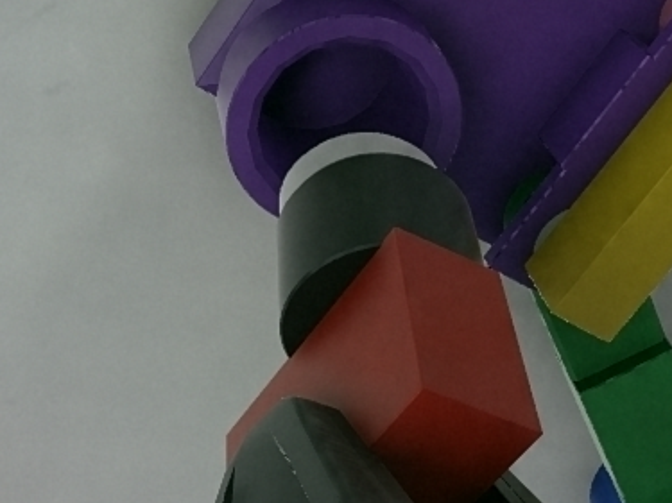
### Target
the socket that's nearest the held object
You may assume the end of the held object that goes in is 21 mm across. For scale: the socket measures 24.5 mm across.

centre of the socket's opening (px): (346, 128)
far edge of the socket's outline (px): (377, 202)
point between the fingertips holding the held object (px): (413, 395)
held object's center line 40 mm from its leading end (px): (394, 433)
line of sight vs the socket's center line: 29°
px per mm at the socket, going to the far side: 6.2
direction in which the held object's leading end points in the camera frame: [-0.10, -0.57, 0.82]
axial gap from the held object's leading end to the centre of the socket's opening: 16.5 mm
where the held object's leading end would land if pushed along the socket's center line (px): (337, 134)
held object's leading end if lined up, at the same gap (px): (370, 184)
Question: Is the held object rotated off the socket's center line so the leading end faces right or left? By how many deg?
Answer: right, 9°
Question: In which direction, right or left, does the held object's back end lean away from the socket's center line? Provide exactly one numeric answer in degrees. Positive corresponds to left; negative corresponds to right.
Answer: 9
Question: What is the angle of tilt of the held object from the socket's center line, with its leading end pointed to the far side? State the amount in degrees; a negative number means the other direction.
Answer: -6
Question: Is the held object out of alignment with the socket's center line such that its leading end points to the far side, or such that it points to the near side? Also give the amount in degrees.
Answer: near side, 6°
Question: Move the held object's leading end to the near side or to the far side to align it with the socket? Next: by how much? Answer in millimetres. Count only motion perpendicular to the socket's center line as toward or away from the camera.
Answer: near side, 0.3 mm
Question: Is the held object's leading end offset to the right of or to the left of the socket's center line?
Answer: left
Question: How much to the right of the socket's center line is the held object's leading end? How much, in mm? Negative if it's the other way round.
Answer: -1.5
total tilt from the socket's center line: 11°
